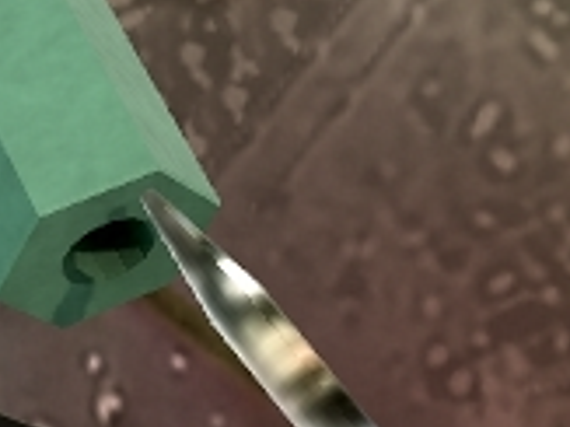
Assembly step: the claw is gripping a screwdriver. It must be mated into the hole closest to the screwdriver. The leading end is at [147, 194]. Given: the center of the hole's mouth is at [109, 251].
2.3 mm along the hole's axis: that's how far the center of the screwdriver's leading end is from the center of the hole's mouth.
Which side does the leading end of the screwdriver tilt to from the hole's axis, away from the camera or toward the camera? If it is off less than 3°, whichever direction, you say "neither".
Toward
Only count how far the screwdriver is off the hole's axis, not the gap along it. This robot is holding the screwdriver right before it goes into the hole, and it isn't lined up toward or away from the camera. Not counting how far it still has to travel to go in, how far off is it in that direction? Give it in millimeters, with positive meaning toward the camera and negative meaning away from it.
+9.5 mm
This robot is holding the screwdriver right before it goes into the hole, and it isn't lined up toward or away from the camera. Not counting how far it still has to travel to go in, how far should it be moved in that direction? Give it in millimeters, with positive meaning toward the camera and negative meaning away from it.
-9.5 mm
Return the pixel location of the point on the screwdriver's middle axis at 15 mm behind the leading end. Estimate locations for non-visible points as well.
[245, 315]
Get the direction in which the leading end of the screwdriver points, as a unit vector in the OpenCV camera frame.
[-0.63, -0.69, 0.36]
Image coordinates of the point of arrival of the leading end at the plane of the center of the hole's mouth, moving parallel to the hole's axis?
[136, 175]
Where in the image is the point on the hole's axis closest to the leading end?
[119, 270]
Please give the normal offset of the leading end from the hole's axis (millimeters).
11.0 mm
